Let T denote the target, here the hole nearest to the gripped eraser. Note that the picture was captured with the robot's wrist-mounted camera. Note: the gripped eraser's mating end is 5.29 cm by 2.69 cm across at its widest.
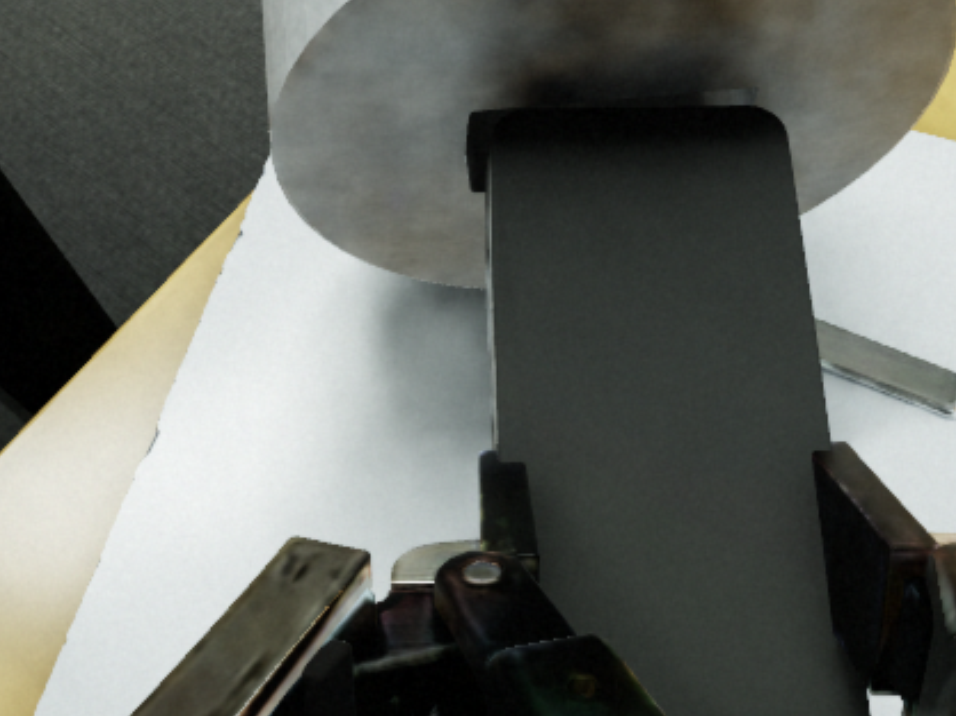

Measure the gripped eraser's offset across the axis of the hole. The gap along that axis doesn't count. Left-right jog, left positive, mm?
3.8 mm
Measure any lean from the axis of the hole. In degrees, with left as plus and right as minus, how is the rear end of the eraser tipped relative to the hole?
+5°
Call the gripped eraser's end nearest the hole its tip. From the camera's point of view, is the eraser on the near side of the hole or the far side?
The near side.
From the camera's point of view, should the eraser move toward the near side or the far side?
Toward the far side.
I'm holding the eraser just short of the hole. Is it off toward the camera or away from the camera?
It's off toward the camera.
